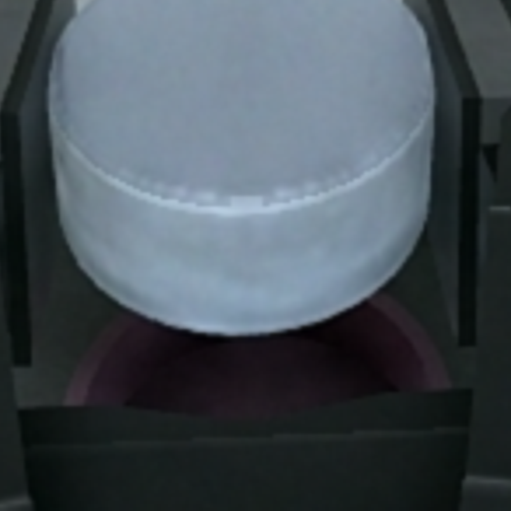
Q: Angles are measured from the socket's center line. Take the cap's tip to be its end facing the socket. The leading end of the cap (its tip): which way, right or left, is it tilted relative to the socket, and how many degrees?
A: Left, 2°

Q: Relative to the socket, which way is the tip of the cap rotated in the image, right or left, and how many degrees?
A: Left, 2 degrees

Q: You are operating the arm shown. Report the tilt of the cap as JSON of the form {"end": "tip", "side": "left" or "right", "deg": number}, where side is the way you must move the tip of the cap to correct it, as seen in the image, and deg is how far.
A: {"end": "tip", "side": "right", "deg": 2}

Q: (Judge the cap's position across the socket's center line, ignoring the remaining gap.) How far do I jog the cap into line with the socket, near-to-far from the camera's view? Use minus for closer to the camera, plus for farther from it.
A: -2.6 mm

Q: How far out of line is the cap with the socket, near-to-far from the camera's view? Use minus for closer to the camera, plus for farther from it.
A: +2.6 mm
